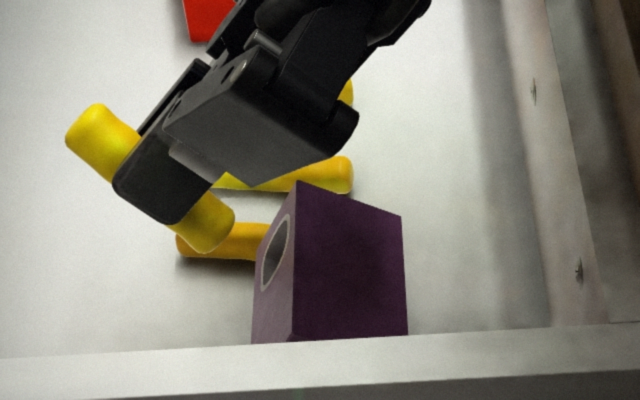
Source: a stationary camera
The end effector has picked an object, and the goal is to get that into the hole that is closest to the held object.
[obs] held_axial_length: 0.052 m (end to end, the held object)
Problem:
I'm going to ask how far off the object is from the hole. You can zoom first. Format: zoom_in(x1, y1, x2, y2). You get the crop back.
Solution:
zoom_in(0, 10, 380, 390)
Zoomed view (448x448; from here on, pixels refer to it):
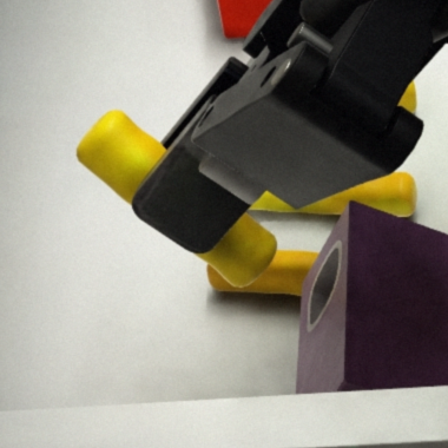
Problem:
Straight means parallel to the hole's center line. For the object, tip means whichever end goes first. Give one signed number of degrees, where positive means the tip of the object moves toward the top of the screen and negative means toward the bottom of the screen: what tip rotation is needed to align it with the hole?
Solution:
19.7
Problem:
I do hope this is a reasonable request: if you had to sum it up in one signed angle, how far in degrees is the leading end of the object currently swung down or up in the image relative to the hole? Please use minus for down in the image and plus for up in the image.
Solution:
-19.7°
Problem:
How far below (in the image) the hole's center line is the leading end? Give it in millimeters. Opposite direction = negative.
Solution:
+0.6
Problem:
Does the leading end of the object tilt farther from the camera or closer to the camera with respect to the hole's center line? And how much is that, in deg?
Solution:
Farther, 2.6°
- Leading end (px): (262, 267)
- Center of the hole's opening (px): (323, 285)
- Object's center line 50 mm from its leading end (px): (99, 135)
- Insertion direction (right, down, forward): [0.91, 0.32, 0.26]
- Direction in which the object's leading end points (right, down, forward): [0.74, 0.62, 0.27]
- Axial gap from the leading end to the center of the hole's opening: 14.7 mm
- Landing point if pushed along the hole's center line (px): (319, 287)
